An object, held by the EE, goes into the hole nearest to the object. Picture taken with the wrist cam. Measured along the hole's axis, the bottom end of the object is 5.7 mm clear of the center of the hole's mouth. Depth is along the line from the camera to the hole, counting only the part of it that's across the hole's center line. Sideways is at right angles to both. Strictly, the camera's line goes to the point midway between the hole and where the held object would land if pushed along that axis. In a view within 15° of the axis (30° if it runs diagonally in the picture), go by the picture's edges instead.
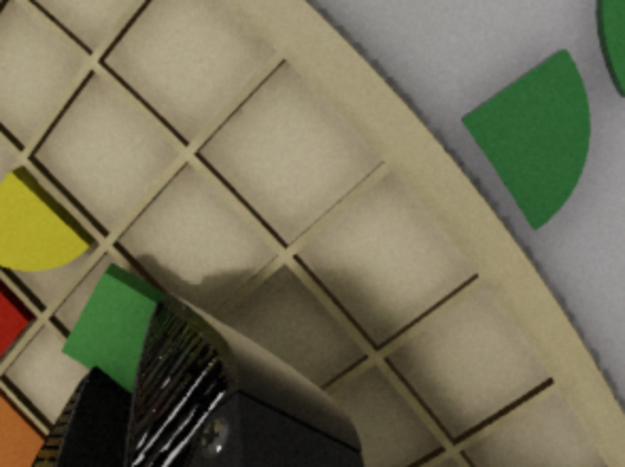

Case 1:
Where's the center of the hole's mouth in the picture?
(113, 326)
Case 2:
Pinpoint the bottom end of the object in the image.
(137, 332)
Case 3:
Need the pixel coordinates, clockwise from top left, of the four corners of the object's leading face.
(111, 261), (213, 323), (160, 394), (68, 340)
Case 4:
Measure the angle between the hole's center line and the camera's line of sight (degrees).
37 degrees
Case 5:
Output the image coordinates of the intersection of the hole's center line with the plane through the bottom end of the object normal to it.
(103, 336)
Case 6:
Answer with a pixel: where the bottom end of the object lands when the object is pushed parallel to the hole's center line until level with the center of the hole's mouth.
(147, 322)
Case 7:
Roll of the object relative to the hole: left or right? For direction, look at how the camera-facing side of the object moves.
Left
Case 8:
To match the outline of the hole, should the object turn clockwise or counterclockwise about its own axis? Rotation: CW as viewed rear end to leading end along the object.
Clockwise
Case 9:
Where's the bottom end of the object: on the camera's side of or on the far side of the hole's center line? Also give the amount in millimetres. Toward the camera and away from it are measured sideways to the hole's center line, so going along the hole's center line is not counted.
Camera's side, 8.2 mm
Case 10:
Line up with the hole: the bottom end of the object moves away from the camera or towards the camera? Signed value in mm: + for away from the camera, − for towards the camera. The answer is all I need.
8.2
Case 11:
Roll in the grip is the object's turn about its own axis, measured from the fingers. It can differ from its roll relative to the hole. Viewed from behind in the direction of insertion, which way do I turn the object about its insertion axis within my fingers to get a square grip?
Clockwise
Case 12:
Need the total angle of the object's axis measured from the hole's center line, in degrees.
11 degrees
